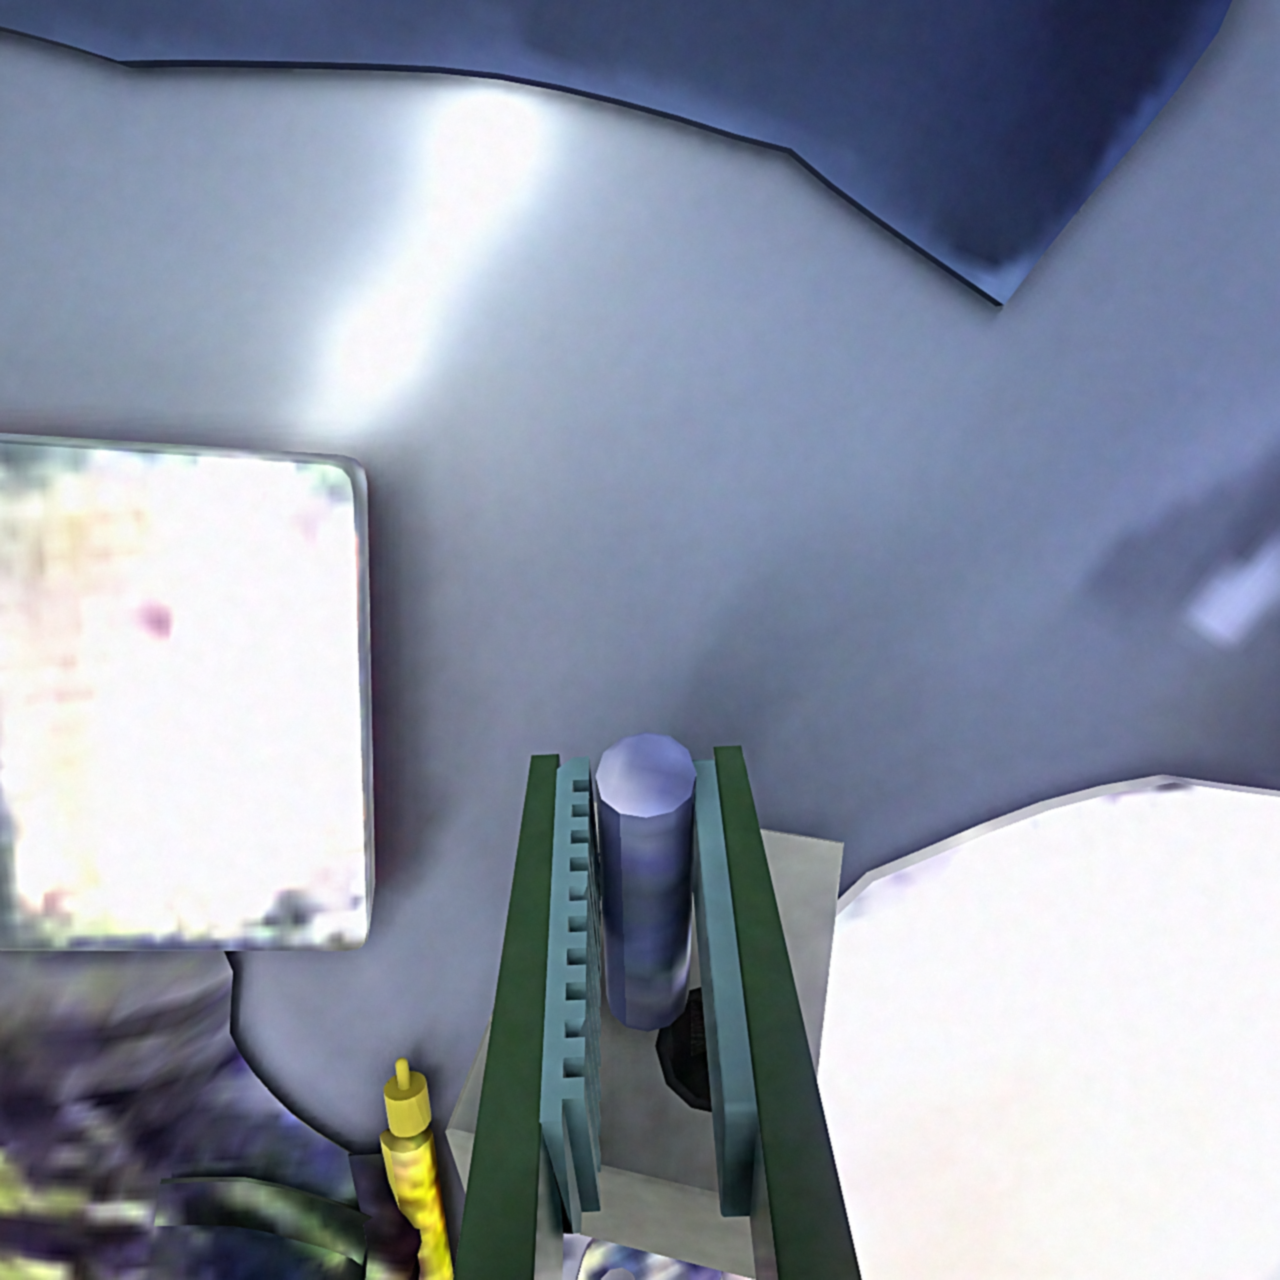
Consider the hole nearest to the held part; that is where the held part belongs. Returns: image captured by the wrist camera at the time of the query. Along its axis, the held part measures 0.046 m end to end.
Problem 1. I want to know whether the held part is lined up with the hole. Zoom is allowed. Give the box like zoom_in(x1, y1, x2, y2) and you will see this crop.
zoom_in(410, 750, 850, 1190)
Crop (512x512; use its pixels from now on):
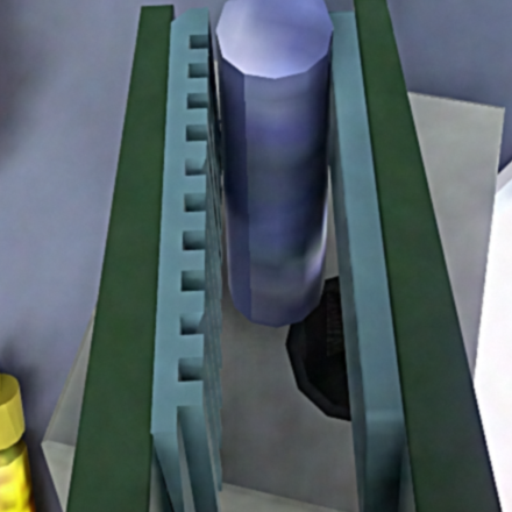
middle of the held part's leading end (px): (276, 287)
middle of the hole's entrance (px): (361, 343)
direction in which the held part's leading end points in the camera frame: [0.02, 0.81, 0.58]
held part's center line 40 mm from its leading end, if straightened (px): (266, 76)
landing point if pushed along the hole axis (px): (279, 346)
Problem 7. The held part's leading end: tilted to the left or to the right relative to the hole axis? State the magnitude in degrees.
left, 0.8°
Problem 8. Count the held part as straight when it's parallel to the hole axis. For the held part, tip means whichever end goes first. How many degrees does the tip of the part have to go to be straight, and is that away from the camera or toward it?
3.6°, away from the camera
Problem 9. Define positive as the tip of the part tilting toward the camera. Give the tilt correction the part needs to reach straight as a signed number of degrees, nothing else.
-3.6
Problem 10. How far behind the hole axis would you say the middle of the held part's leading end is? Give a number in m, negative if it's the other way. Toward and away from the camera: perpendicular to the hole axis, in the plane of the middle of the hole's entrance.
-0.0005
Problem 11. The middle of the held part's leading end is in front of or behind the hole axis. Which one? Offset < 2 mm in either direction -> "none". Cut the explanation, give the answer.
none
